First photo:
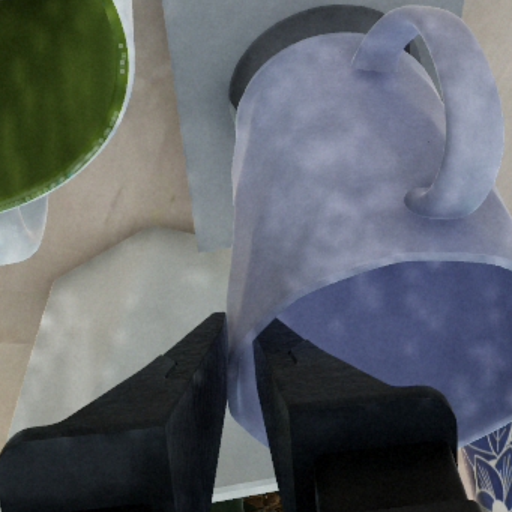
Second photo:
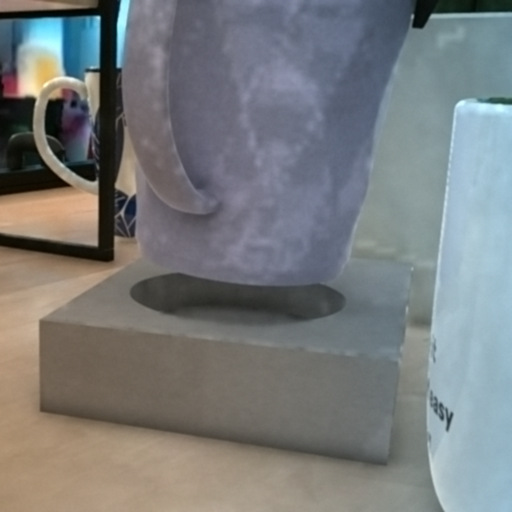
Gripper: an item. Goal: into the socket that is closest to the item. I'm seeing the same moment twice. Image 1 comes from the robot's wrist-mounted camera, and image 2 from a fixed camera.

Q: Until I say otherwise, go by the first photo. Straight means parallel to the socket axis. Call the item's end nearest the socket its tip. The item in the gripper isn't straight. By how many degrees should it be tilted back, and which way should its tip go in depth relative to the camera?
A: 2°, tip toward the camera
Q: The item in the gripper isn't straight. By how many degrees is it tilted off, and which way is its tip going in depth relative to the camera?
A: 2°, tip away from the camera
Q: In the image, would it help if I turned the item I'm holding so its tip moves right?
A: No
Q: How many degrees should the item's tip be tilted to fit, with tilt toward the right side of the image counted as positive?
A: -4°
